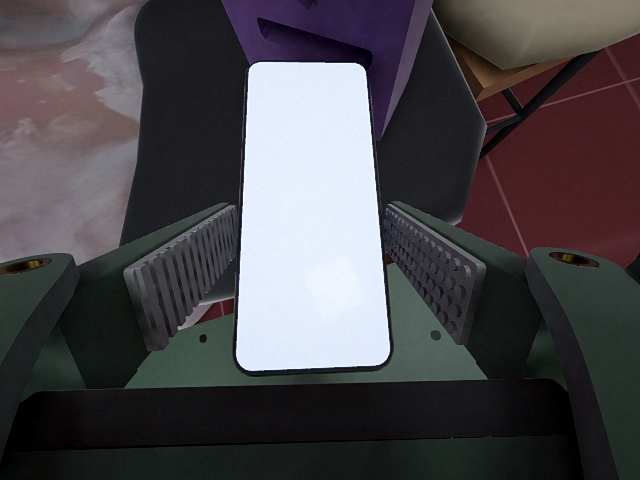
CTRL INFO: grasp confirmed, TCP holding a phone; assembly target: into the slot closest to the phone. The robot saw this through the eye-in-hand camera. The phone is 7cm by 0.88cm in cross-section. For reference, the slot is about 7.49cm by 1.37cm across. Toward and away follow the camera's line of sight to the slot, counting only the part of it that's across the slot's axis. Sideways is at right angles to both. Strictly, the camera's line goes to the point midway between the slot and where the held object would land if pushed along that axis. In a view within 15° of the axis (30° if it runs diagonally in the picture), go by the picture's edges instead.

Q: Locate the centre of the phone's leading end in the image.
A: [307, 65]

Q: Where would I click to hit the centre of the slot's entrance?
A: [313, 44]

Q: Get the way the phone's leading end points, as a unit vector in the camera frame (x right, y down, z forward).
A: [-0.03, -0.97, 0.22]

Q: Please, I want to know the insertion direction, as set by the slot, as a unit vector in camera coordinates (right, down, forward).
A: [0.42, -0.90, 0.10]

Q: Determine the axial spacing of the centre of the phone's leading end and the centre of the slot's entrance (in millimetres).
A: 15 mm

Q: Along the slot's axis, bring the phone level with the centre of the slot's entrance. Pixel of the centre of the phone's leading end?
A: [318, 44]

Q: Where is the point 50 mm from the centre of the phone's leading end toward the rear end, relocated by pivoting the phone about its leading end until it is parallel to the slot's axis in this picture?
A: [269, 139]

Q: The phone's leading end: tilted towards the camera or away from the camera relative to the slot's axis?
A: Away

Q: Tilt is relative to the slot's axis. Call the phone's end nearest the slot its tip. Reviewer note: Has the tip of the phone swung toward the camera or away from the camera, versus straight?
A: The tip has swung 17.8° away from the camera.

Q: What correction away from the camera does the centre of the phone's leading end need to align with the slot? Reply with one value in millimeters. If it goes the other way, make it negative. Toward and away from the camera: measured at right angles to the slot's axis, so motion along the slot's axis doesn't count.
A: +3

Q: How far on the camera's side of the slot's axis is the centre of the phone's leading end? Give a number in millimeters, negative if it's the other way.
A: +3

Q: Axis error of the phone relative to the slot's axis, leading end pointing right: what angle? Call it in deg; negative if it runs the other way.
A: -21.3

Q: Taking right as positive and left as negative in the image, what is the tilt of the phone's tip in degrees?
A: -21.3°

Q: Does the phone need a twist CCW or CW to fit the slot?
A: It needs a 7.4° twist CCW.

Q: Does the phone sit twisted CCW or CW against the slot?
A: It sits twisted 7.4° CW.
